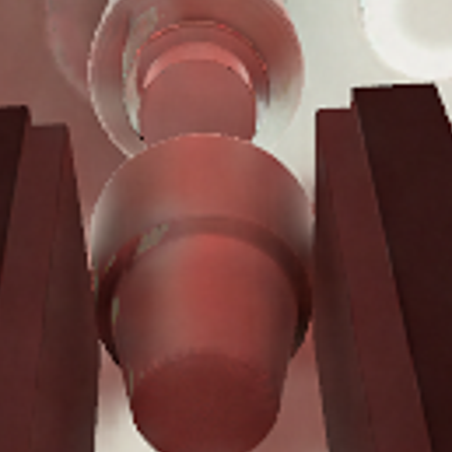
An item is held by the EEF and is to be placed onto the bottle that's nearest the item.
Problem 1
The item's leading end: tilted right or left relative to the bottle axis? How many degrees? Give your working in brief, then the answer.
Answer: Leading end at (202, 232)
20 mm back along its center line: (205, 373)
If it were straight, that would be at (205, 339)
The difference has a component of 0.8 px left
At about 14.02 px/mm, that's 0.8 / 14.02 = 0.1 mm
Its tail end leans asin(0.1 / 20) = 0° that way
So: 0 degrees
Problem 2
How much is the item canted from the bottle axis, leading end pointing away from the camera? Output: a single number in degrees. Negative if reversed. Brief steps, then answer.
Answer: Leading end at (202, 232)
20 mm back along its center line: (205, 373)
If it were straight, that would be at (205, 339)
The difference has a component of 35.0 px away from the camera
At about 12.96 px/mm, that's 35.0 / 12.96 = 2.7 mm
Its tail end leans asin(2.7 / 20) = 8° that way, so its leading end points towards the camera
So: -8
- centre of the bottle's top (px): (197, 117)
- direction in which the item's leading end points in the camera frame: [-0.07, -0.31, 0.95]
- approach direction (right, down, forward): [-0.07, -0.18, 0.98]
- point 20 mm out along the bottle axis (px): (198, 172)
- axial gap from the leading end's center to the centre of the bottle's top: 35.2 mm
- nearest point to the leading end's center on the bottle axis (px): (199, 229)
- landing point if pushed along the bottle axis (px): (200, 120)
